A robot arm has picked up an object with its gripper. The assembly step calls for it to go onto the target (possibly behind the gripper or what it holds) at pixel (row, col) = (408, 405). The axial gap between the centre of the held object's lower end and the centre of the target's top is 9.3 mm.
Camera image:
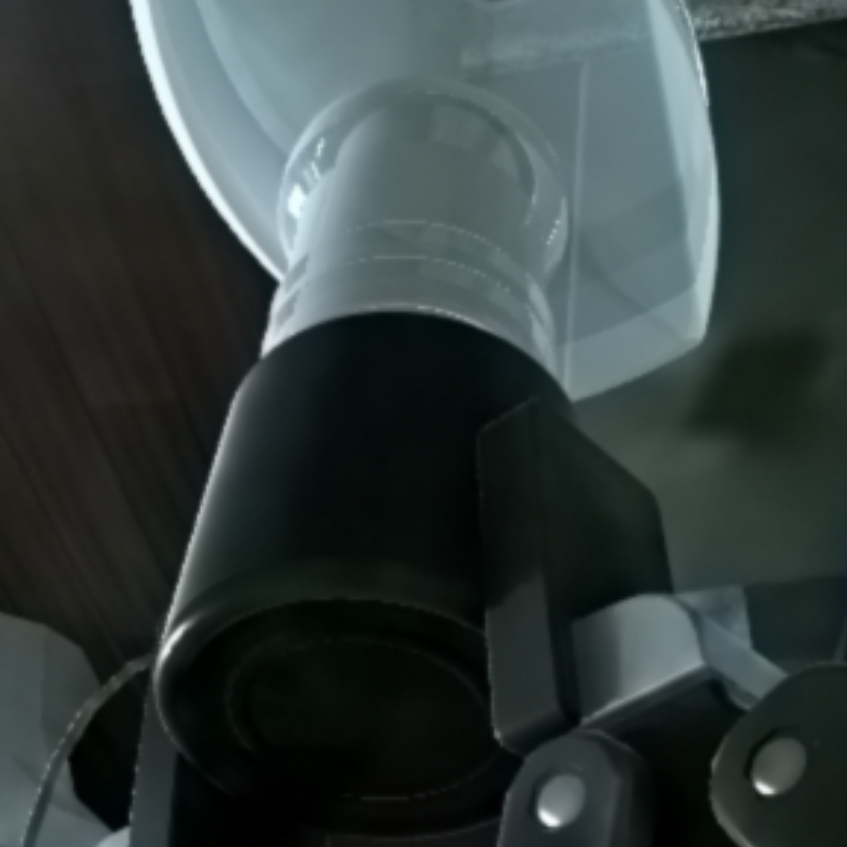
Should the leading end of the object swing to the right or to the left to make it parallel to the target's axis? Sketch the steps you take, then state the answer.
Leading end at (405, 453)
30 mm back along its center line: (377, 645)
If it were straight, that would be at (386, 659)
The difference has a component of 9.5 px to the left
At about 10.12 px/mm, that's 9.5 / 10.12 = 0.9 mm
Its rear end leans asin(0.9 / 30) = 2° that way, so its leading end points to the right
=> left
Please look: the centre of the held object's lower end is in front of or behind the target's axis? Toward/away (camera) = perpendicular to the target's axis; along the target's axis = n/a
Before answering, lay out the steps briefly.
Leading end at (405, 453), target at (405, 408)
Gap along the axis ≈ 9.3 mm
Pushed straight on, it lands at (410, 399)
Its miss has a component of 9.6 px toward the viewer
Scale that way ≈ 6.02 px/mm
Offset = 9.6 / 6.02 = 1.6 mm
=> in front
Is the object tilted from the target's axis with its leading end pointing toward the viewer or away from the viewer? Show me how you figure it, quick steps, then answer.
Leading end at (405, 453)
30 mm back along its center line: (377, 645)
If it were straight, that would be at (386, 659)
The difference has a component of 11.8 px toward the viewer
At about 5.9 px/mm, that's 11.8 / 5.9 = 2.0 mm
Its rear end leans asin(2.0 / 30) = 4° that way, so its leading end points away from the viewer
=> away
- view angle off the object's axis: 41°
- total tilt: 4°
